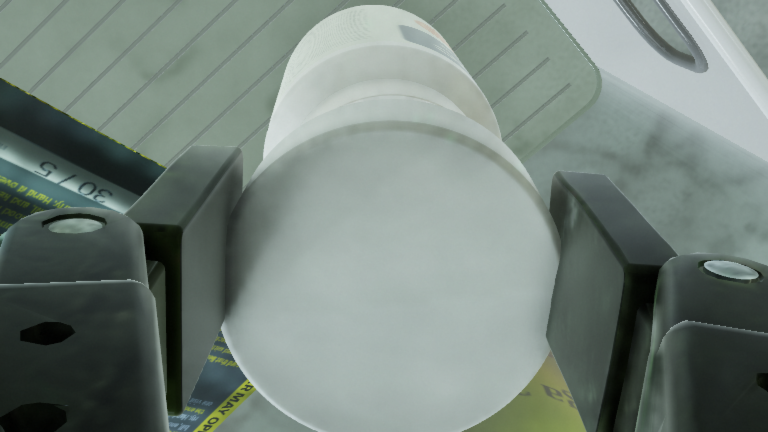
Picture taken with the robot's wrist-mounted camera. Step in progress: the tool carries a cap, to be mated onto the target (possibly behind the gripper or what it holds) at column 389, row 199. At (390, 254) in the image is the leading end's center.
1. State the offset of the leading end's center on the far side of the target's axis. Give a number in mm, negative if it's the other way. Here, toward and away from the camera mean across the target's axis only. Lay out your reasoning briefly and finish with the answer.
Leading end at (390, 254), target at (389, 199)
Gap along the axis ≈ 36.0 mm
Pushed straight on, it lands at (379, 179)
Its miss has a component of 21.8 px nearer to the camera
Scale that way ≈ 4.99 px/mm
Offset = 21.8 / 4.99 = 4.4 mm
Answer: -4.4
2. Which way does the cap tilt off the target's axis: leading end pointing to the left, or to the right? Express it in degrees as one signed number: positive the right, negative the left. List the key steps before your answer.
Leading end at (390, 254)
10 mm back along its center line: (389, 280)
If it were straight, that would be at (394, 282)
The difference has a component of 3.9 px to the left
At about 7.23 px/mm, that's 3.9 / 7.23 = 0.5 mm
Its back end leans asin(0.5 / 10) = 3° that way, so its leading end points to the right
Answer: 3
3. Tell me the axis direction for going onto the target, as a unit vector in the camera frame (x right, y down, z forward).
[-0.05, -0.35, 0.94]
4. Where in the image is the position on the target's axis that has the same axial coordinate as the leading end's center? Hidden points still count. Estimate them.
(403, 278)
